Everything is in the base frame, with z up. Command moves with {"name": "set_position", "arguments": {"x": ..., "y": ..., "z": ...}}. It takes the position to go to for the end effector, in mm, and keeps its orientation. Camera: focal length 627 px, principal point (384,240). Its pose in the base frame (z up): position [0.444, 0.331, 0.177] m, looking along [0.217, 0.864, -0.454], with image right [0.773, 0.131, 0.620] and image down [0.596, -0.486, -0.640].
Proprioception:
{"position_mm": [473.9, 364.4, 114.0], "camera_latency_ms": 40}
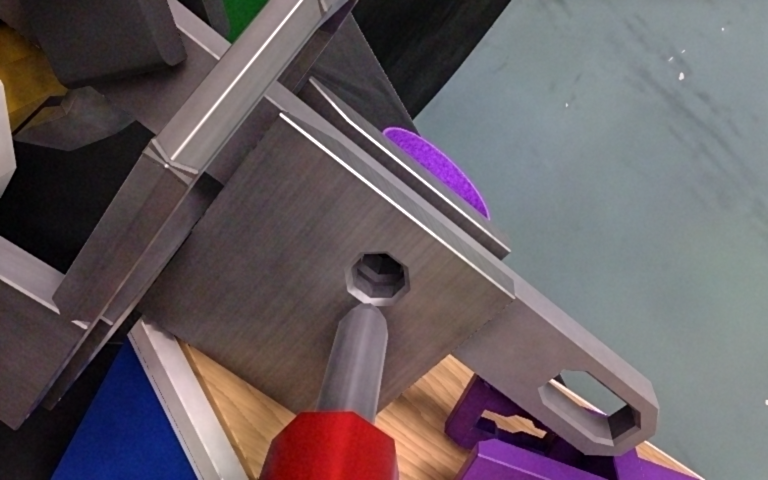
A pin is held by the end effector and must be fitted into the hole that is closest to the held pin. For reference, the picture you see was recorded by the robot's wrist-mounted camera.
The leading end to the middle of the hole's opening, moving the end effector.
{"name": "set_position", "arguments": {"x": 471.3, "y": 365.6, "z": 120.0}}
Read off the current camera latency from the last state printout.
40 ms
